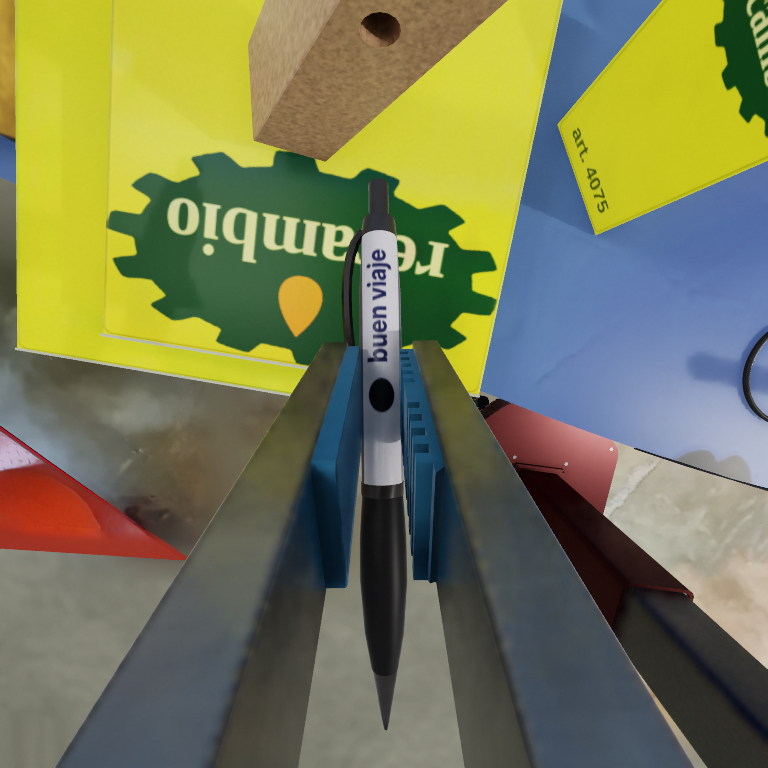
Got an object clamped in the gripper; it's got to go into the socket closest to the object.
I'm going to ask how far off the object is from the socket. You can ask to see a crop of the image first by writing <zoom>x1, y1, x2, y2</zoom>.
<zoom>120, 0, 570, 450</zoom>
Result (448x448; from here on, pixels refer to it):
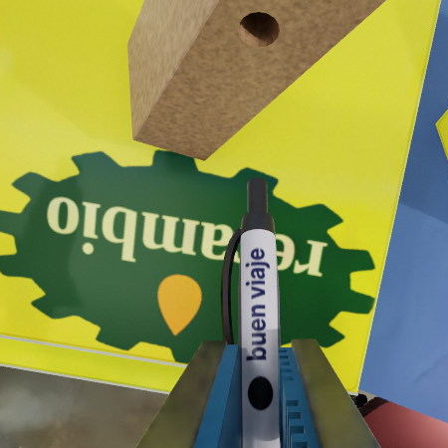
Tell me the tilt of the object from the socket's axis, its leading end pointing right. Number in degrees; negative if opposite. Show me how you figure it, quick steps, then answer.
Leading end at (257, 183)
50 mm back along its center line: (259, 370)
If it were straight, that would be at (257, 370)
The difference has a component of 2.3 px right
At about 3.67 px/mm, that's 2.3 / 3.67 = 0.6 mm
Its back end leans asin(0.6 / 50) = 1° that way, so its leading end points left
=> -1
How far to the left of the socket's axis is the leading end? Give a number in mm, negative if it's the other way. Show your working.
Leading end at (257, 183), socket at (258, 30)
Gap along the axis ≈ 28.8 mm
Pushed straight in, it lands at (257, 60)
Its miss has a component of 1.8 px left
Scale that way ≈ 4.18 px/mm
Offset = 1.8 / 4.18 = 0.4 mm
=> 0.4
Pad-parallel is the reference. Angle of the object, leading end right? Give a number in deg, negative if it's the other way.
0
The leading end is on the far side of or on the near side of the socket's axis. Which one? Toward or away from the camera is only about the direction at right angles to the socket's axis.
Far side
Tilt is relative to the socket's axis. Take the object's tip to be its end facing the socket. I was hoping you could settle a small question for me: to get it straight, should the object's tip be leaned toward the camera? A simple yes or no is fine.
Yes
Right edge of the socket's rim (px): (279, 30)
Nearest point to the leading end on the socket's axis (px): (258, 169)
